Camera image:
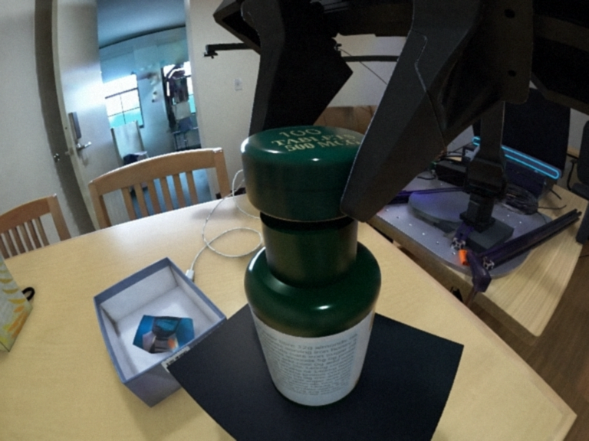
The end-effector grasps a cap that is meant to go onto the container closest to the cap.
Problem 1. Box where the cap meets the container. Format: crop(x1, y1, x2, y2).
crop(200, 60, 400, 260)
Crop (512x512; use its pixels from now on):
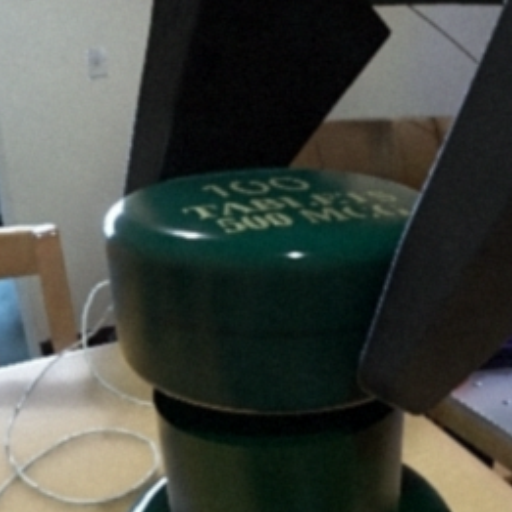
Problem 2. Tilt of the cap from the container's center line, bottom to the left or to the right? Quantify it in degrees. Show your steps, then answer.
Bottom at [276, 334]
10 mm back along its center line: [276, 259]
If it were straight, that would be at [271, 258]
The difference has a component of 4.2 px to the right
At about 8.32 px/mm, that's 4.2 / 8.32 = 0.5 mm
Its top leans asin(0.5 / 10) = 3° that way, so its bottom points to the left
Answer: 3° left
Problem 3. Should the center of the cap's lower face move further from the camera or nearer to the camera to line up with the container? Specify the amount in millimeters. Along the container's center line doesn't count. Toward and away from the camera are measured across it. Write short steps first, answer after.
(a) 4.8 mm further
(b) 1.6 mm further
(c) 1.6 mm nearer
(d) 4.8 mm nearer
Bottom at [276, 334], container at [278, 380]
Gap along the axis ≈ 4.2 mm
Pushed straight on, it lands at [278, 364]
Its miss has a component of 16.5 px further from the camera
Scale that way ≈ 3.43 px/mm
Offset = 16.5 / 3.43 = 4.8 mm
Answer: d
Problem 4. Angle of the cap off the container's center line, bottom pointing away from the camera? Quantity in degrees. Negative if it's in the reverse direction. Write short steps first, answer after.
Bottom at [276, 334]
10 mm back along its center line: [276, 259]
If it were straight, that would be at [271, 258]
The difference has a component of 1.0 px nearer to the camera
At about 2.23 px/mm, that's 1.0 / 2.23 = 0.4 mm
Its top leans asin(0.4 / 10) = 2° that way, so its bottom points further from the camera
Answer: 2
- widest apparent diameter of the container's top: 253 px
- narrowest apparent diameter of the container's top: 114 px
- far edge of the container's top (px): [275, 332]
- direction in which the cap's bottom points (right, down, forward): [0.03, 0.85, 0.52]
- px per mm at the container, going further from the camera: 3.6
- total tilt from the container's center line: 4°
